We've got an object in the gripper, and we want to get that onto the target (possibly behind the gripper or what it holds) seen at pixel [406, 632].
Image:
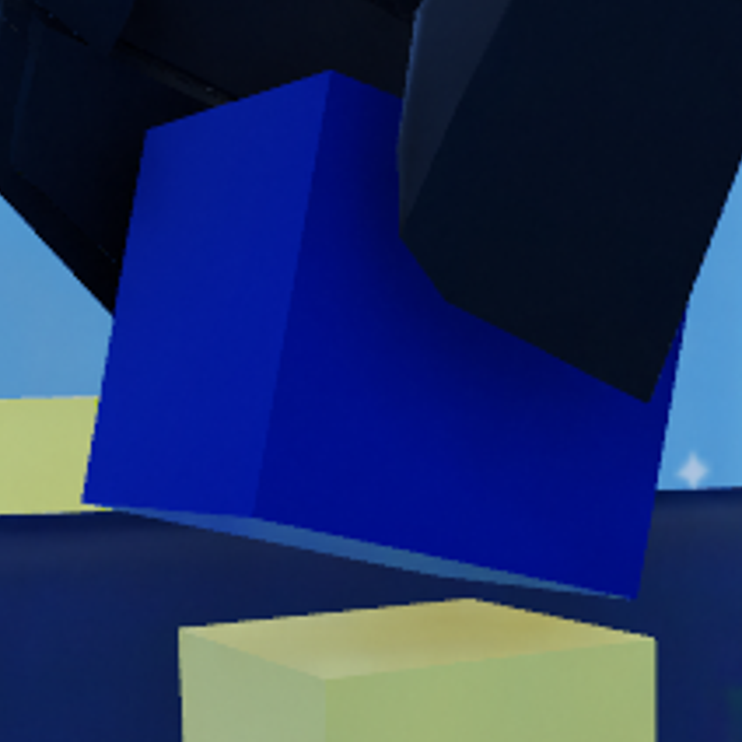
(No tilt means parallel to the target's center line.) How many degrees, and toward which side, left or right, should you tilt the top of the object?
12 degrees, left

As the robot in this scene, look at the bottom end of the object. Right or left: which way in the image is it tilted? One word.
left

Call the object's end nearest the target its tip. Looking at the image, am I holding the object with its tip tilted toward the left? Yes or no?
Yes

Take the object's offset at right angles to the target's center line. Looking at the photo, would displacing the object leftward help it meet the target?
No

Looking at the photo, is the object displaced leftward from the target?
Yes

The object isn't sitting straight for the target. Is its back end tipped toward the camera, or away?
Away

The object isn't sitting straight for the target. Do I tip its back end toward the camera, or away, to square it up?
Toward

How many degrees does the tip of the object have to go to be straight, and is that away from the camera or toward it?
9°, away from the camera
